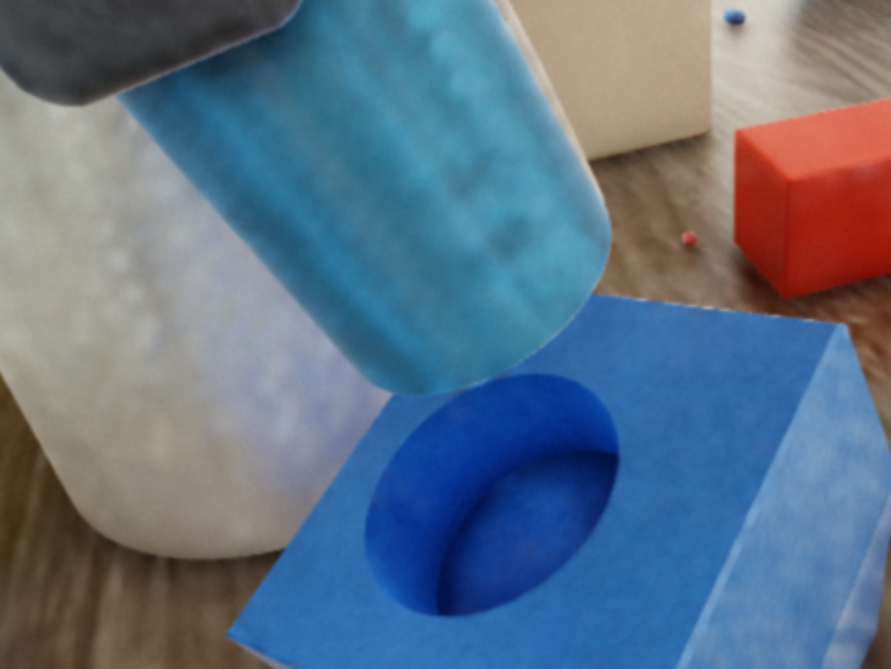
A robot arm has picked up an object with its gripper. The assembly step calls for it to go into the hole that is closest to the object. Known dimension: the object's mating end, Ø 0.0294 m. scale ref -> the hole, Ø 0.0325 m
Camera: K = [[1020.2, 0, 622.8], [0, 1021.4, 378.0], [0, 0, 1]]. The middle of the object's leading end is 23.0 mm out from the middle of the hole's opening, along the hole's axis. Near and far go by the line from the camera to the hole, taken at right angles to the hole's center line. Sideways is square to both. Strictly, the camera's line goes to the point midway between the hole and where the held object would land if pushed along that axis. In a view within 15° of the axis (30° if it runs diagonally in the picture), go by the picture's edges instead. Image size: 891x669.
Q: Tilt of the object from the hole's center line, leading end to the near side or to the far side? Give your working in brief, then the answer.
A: If it were straight, the object would be seen about 55° from end-on
It's seen about 57° from end-on
Its back end leans 57 - 55 = 2° to the far side, so its leading end points to the near side
Final answer: near side
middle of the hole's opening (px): (487, 485)
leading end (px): (480, 284)
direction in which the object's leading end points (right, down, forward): [0.39, 0.63, 0.67]
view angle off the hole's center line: 46°
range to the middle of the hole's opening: 11.9 cm
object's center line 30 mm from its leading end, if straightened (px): (301, 30)
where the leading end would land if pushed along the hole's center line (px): (575, 418)
